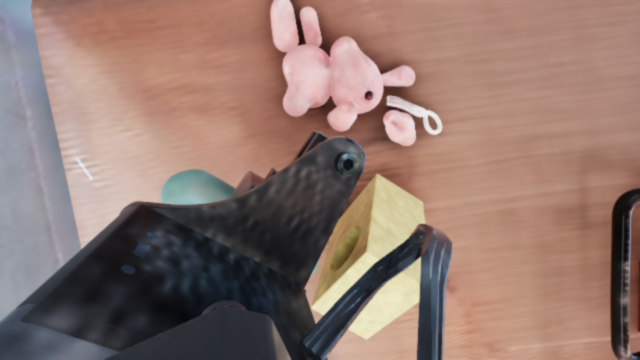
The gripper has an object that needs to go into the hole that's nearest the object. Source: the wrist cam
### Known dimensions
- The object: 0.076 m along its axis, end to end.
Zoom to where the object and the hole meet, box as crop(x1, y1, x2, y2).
crop(110, 20, 450, 360)
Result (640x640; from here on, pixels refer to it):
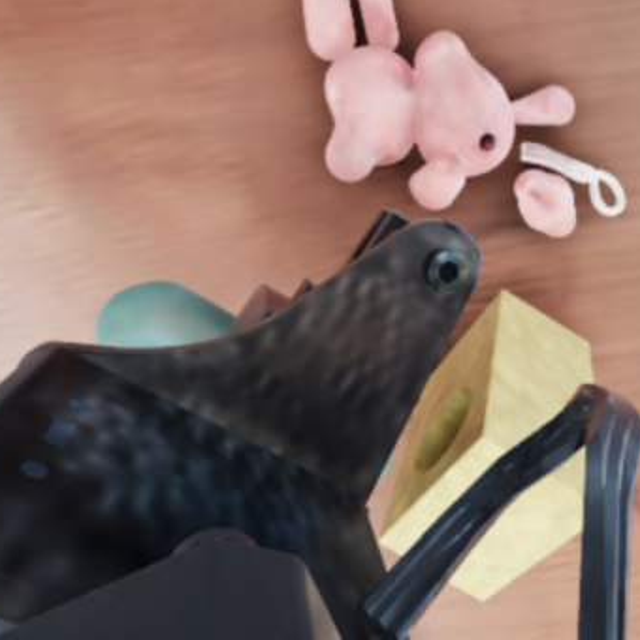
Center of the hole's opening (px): (442, 430)
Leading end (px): (384, 468)
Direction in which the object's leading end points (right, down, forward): [0.79, 0.56, 0.26]
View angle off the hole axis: 74°
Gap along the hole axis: 8.7 mm
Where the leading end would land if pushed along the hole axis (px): (413, 485)
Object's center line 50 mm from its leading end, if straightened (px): (210, 368)
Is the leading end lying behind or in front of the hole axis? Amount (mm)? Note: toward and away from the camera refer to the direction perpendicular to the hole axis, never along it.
In front, 0.7 mm
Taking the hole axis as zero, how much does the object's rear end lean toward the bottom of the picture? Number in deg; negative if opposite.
-1
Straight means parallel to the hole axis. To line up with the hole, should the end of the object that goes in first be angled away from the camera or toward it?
toward
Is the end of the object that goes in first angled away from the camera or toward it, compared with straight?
away
